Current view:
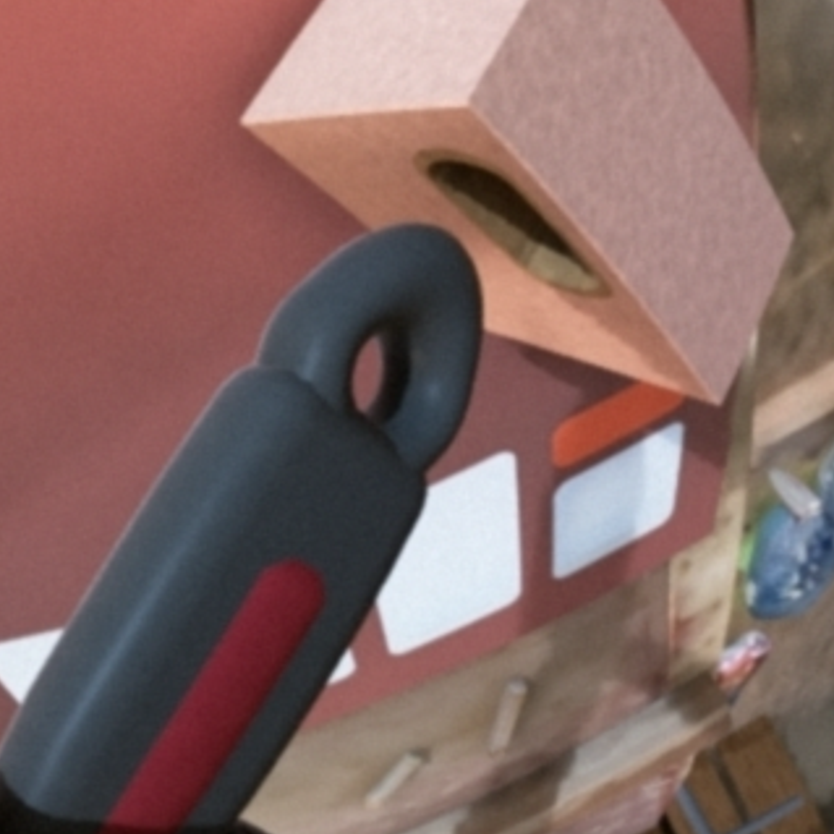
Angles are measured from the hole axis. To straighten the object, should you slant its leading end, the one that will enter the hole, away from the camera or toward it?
toward
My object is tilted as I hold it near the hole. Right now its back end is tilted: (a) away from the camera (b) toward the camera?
b
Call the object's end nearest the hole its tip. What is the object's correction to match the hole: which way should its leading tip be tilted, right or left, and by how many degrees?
Right, 3 degrees
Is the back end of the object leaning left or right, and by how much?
Right, 3°
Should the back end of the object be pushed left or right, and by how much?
Left, 3°
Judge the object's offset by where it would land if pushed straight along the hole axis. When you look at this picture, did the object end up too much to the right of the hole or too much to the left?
left
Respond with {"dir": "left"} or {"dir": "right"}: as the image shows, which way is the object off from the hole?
{"dir": "left"}
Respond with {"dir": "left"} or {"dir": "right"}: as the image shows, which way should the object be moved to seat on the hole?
{"dir": "right"}
